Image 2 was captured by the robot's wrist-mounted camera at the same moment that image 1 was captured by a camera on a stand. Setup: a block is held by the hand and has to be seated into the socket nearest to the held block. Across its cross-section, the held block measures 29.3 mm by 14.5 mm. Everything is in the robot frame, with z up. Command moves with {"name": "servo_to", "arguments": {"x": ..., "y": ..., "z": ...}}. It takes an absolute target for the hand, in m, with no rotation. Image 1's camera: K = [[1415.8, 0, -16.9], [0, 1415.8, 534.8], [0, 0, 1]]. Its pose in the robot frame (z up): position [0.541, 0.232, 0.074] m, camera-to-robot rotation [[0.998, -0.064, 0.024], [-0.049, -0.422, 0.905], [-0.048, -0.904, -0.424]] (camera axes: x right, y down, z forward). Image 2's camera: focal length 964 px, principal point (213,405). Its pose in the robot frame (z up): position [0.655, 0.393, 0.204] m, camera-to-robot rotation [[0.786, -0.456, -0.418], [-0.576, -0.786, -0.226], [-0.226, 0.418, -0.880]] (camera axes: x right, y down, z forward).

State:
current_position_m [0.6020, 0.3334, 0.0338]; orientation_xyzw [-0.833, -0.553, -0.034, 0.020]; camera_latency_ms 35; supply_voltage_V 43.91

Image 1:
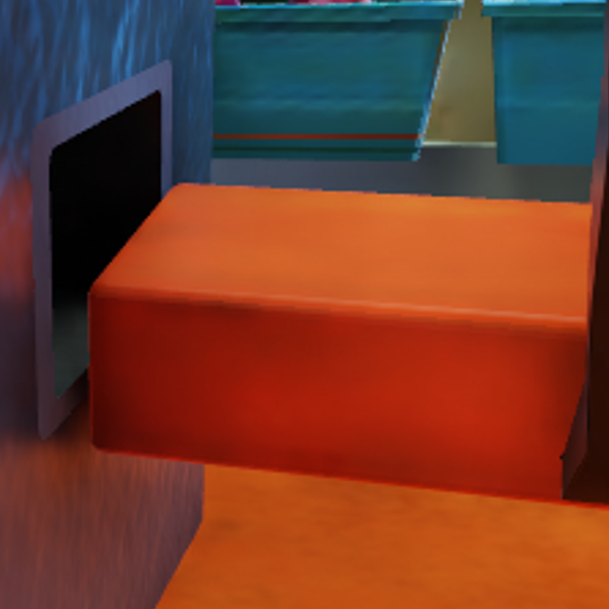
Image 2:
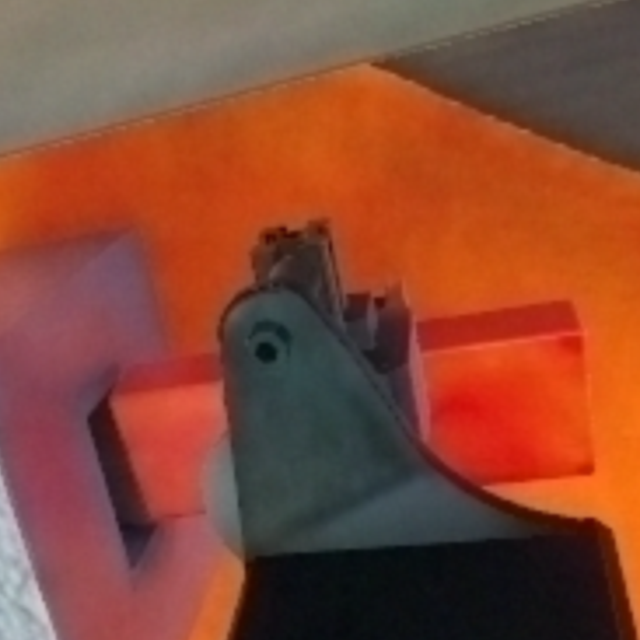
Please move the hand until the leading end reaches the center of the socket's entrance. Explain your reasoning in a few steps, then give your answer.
Now at [0.6020, 0.3334, 0.0338]
Move by [-0.0019, -0.0026, 0.0075]
x: 0.6020 - 0.0019 = 0.6001
y: 0.3334 - 0.0026 = 0.3308
z: 0.0338 + 0.0075 = 0.0413
Final answer: {"name": "servo_to", "arguments": {"x": 0.6001, "y": 0.3308, "z": 0.0413}}
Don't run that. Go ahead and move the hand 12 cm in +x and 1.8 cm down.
{"name": "servo_to", "arguments": {"x": 0.7220, "y": 0.3334, "z": 0.0158}}
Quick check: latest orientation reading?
[-0.833, -0.553, -0.034, 0.020]
